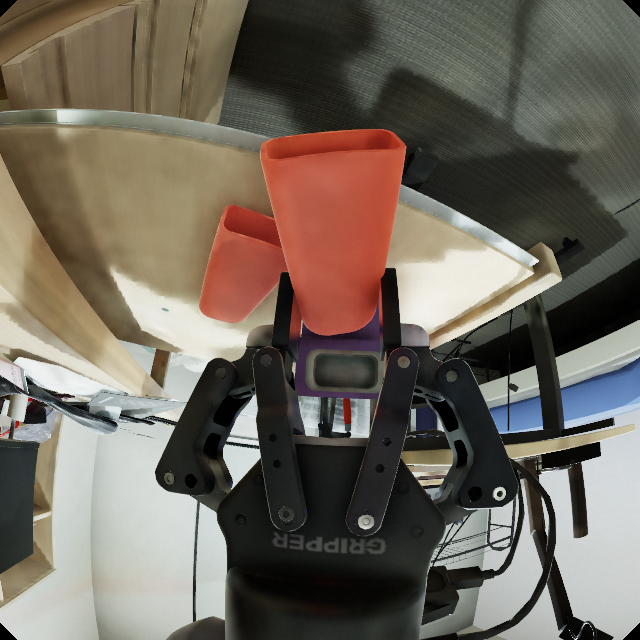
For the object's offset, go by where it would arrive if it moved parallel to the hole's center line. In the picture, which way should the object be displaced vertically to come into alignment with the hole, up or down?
Down
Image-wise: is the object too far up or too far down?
Too far up
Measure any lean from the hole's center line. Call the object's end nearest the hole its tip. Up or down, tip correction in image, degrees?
Up 22°
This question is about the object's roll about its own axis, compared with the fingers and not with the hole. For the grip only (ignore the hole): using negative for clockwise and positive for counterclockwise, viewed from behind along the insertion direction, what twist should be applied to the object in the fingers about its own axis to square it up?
-11°
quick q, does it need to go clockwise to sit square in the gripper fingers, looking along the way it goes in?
yes
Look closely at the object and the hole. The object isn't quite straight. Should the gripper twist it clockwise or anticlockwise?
clockwise
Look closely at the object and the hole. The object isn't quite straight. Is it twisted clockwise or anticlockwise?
anticlockwise
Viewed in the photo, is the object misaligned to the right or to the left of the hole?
Left
